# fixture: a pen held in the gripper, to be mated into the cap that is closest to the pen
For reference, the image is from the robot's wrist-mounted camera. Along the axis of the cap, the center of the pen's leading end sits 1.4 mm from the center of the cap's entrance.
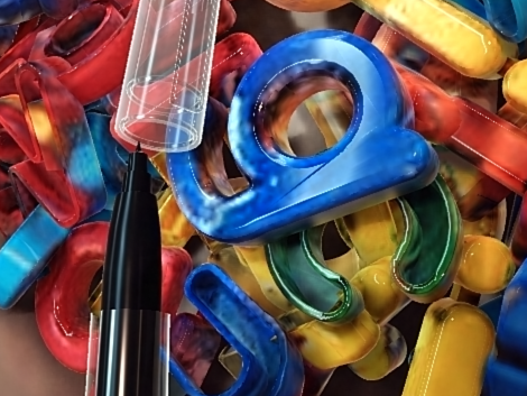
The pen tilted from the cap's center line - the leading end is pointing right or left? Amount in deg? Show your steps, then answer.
Leading end at (139, 139)
20 mm back along its center line: (130, 317)
If it were straight, that would be at (107, 316)
The difference has a component of 23.1 px right
At about 9.67 px/mm, that's 23.1 / 9.67 = 2.4 mm
Its rear end leans asin(2.4 / 20) = 7° that way, so its leading end points left
Answer: 7° left
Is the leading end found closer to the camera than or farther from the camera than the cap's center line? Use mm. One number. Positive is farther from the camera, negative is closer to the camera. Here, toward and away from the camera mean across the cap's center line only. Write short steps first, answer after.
Leading end at (139, 139), cap at (157, 136)
Gap along the axis ≈ 1.4 mm
Pushed straight in, it lands at (140, 128)
Its miss has a component of 4.8 px closer to the camera
Scale that way ≈ 3.15 px/mm
Offset = 4.8 / 3.15 = 1.5 mm
Answer: -1.5
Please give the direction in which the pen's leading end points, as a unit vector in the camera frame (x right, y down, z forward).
[0.00, -0.93, 0.37]
